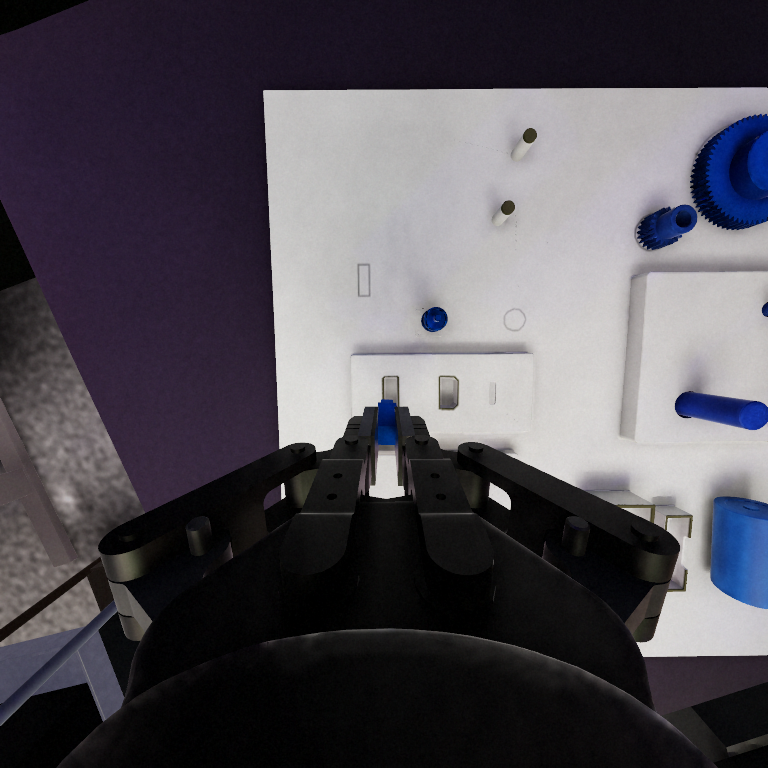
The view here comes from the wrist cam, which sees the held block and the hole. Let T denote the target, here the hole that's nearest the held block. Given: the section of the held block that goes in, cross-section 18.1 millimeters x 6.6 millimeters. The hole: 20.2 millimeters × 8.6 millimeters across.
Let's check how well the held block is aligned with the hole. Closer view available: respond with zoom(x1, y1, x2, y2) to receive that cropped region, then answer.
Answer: zoom(330, 350, 430, 450)
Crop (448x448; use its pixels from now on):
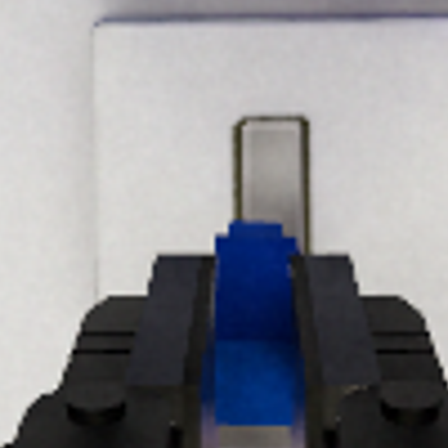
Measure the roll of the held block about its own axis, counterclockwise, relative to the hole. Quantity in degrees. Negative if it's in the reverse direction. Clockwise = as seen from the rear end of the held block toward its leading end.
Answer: 0
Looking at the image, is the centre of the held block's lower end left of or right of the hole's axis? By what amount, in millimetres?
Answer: left, 3 mm
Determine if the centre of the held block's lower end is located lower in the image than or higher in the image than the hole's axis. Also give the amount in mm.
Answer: lower, 8 mm
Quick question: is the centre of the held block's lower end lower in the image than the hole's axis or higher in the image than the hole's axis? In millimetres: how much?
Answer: lower, 8 mm
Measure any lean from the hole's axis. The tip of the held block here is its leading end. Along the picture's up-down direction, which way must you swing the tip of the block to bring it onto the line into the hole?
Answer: Downward
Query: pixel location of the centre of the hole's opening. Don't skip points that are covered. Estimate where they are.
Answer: (272, 193)
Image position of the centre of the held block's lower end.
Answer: (256, 289)
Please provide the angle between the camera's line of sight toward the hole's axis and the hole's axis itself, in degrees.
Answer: 8 degrees
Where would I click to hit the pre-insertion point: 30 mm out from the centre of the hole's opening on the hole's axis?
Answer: (279, 226)
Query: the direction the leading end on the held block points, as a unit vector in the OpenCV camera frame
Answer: [0.00, -0.28, 0.96]
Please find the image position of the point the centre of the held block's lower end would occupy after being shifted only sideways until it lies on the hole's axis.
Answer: (279, 226)
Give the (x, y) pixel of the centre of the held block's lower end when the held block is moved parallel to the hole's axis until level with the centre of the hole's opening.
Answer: (252, 247)
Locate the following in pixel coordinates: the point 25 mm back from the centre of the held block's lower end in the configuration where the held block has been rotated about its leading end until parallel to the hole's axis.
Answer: (259, 338)
